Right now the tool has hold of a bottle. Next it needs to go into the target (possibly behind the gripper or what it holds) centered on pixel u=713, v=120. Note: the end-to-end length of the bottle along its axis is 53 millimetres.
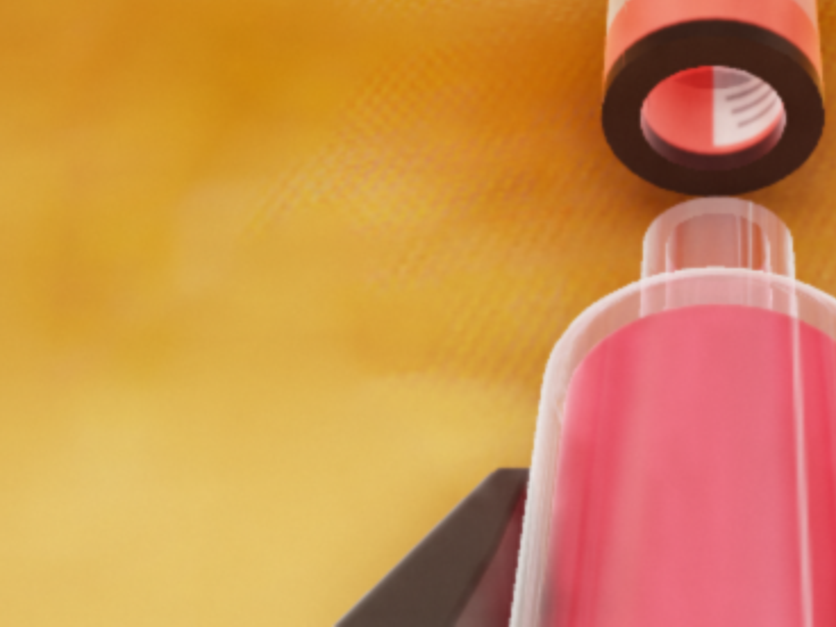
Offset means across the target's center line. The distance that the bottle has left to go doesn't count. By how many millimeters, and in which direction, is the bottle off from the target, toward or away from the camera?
2 mm toward the camera

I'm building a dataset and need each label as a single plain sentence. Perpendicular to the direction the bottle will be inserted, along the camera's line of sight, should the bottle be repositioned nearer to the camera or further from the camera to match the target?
It should be repositioned further from the camera.
